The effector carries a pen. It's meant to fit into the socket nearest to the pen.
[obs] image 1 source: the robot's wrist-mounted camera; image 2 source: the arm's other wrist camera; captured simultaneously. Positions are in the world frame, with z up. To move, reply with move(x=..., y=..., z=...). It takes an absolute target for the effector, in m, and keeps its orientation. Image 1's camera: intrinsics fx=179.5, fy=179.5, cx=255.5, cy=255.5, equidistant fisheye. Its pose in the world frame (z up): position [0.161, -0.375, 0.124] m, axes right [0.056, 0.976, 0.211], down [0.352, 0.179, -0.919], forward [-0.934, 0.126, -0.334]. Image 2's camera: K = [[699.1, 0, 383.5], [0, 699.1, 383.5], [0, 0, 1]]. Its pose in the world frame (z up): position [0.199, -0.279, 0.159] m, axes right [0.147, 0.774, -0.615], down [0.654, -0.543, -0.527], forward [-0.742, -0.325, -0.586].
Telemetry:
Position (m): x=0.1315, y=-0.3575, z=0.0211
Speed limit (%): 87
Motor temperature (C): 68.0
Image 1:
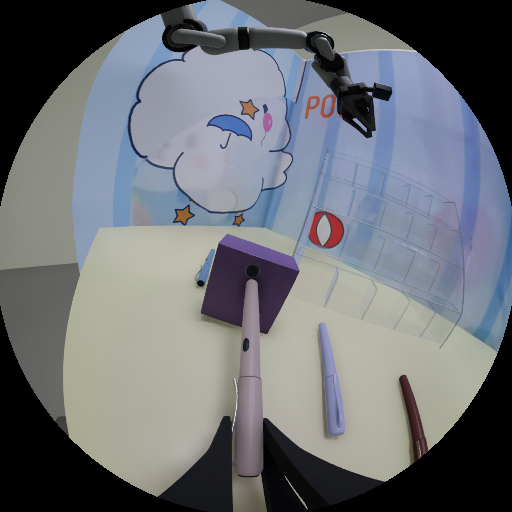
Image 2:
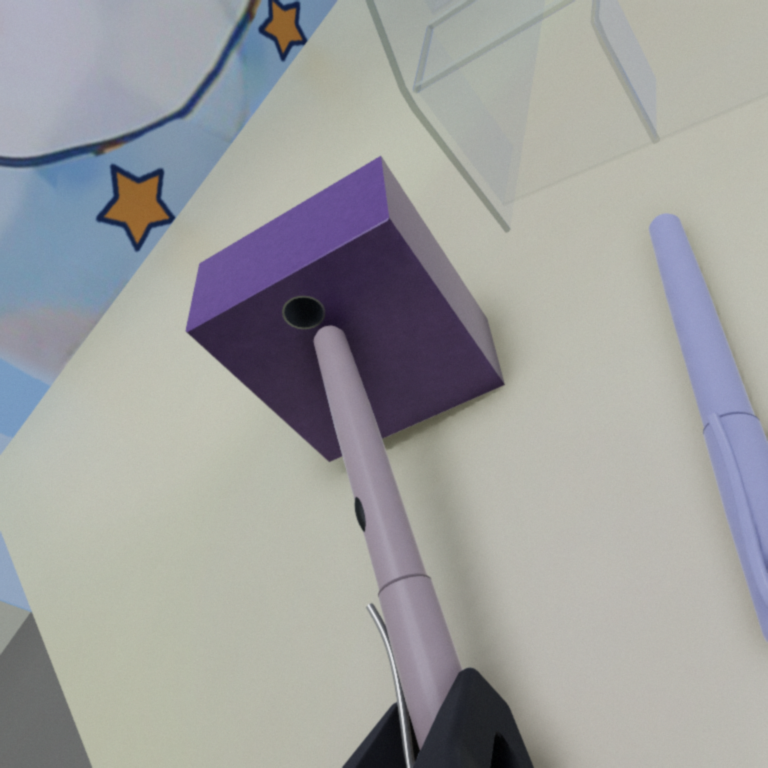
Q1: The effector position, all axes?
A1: x=0.1315, y=-0.3575, z=0.0211
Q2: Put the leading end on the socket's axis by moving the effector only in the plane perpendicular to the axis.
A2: move(x=0.1313, y=-0.3591, z=0.0305)
